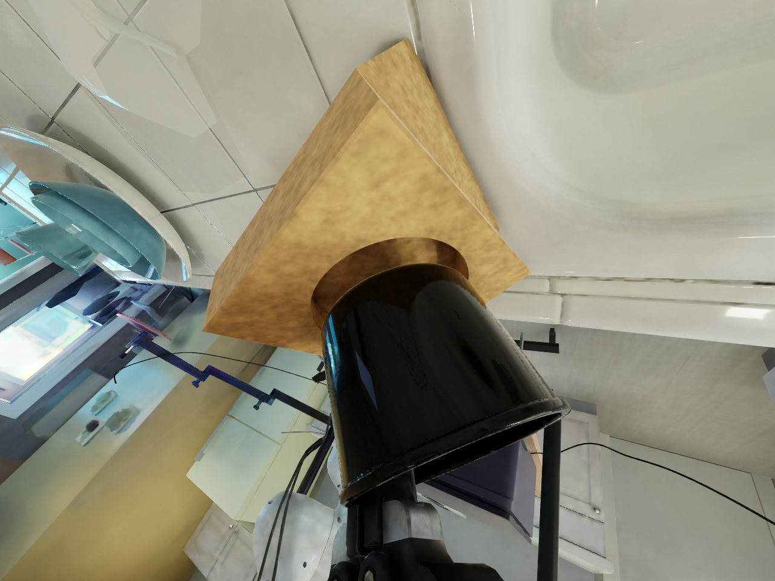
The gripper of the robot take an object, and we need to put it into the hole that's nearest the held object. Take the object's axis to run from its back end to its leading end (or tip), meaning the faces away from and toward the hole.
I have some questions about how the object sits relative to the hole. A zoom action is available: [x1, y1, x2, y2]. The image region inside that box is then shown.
[240, 181, 640, 581]
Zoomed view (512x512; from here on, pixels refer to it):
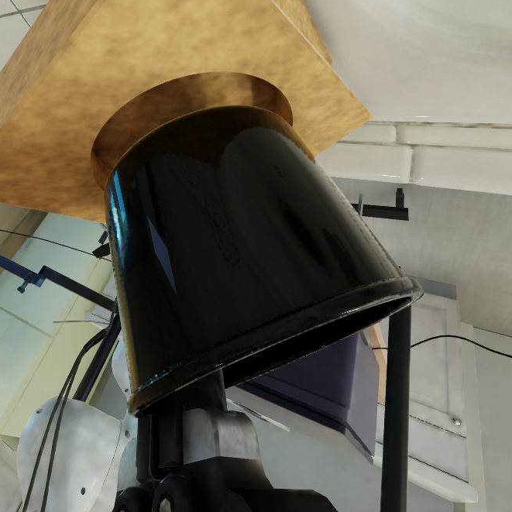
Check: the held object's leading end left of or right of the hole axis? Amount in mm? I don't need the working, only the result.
left, 0.6 mm
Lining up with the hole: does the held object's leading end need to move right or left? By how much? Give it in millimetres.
right, 0.6 mm
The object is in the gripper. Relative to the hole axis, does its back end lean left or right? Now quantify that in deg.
right, 4°
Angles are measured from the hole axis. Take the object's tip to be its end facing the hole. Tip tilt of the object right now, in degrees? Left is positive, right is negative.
+4°
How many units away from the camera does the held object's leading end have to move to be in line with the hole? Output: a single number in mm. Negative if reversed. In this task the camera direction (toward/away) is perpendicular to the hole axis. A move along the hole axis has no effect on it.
-0.1
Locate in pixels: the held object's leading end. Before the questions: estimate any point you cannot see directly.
(200, 172)
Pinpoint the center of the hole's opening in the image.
(196, 154)
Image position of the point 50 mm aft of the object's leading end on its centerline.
(260, 314)
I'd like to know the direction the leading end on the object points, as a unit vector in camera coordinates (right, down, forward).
[-0.31, -0.72, 0.62]
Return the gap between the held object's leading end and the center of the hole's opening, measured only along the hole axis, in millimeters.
8.0 mm
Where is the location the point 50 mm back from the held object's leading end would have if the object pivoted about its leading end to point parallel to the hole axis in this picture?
(248, 318)
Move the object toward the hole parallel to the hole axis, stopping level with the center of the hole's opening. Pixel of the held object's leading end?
(194, 155)
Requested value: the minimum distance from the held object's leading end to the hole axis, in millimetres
0.6 mm
